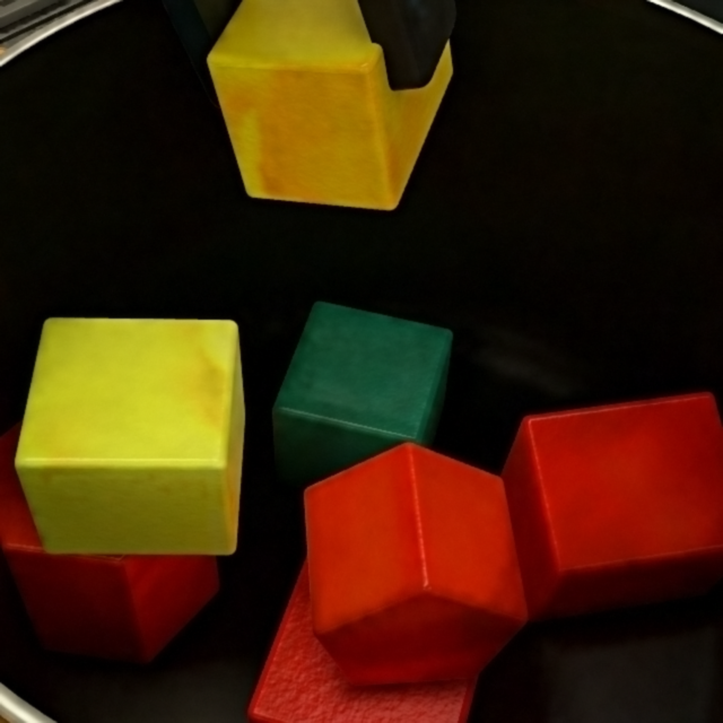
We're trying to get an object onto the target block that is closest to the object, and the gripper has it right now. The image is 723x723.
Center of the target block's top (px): (365, 367)
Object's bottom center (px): (354, 132)
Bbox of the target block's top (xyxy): [269, 296, 455, 445]
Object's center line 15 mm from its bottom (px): (339, 62)
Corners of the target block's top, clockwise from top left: (314, 296), (455, 327), (421, 445), (269, 409)

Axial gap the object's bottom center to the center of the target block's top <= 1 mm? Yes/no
No
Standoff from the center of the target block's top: 51.9 mm
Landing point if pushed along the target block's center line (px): (349, 320)

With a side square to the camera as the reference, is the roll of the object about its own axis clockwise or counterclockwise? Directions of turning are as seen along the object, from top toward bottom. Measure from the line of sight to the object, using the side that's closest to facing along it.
Clockwise

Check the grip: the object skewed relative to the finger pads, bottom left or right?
Left

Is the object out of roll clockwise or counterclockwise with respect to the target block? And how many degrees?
2.1° clockwise

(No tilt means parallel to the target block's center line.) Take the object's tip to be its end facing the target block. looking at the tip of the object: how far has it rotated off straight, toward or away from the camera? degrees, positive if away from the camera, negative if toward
-2.6°

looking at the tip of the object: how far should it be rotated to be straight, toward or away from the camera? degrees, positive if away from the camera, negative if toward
+2.6°

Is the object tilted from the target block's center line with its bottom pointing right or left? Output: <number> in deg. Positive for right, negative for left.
10.9

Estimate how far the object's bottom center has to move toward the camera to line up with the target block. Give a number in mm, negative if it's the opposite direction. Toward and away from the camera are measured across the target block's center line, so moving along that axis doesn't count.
12.6

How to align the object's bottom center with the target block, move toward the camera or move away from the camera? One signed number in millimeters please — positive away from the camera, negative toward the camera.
-12.6

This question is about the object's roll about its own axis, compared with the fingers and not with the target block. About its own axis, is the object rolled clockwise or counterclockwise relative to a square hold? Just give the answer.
Clockwise
